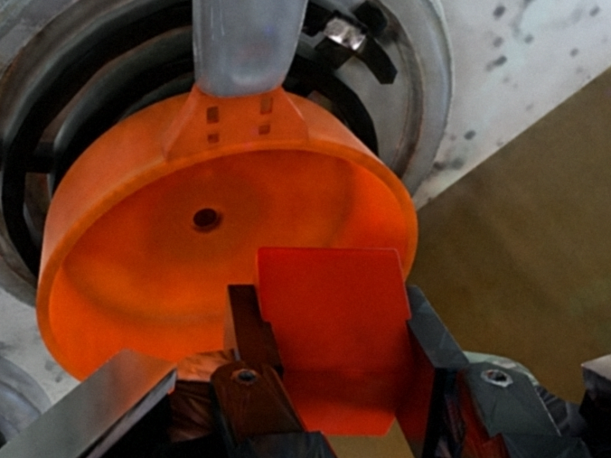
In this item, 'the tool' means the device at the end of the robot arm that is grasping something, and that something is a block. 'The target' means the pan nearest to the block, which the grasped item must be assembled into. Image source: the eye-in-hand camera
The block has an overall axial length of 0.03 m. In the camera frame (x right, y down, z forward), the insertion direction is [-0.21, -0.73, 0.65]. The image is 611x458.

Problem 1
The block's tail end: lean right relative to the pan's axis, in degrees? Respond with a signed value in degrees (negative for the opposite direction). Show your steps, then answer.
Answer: Leading end at x=316, y=285
20 mm back along its center line: x=325, y=363
If it were straight, that would be at x=347, y=356
The difference has a component of 22.8 px left
At about 4.86 px/mm, that's 22.8 / 4.86 = 4.7 mm
Its tail end leans asin(4.7 / 20) = 14° that way, so its leading end points right
Answer: -14
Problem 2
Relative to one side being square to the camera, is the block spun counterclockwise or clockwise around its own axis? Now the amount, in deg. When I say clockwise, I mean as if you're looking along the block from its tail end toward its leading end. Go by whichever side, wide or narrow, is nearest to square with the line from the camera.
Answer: Clockwise, 14 deg
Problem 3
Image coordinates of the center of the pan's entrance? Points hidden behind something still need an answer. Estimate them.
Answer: x=232, y=292
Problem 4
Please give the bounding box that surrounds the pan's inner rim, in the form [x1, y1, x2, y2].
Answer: [50, 150, 407, 395]
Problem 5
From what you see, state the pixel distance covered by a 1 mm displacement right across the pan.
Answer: 4.4
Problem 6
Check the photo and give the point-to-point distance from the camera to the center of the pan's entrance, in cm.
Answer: 18.0 cm
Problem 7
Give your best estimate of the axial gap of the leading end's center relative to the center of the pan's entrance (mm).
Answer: 5.8 mm
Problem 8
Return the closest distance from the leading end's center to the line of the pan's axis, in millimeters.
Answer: 18.1 mm
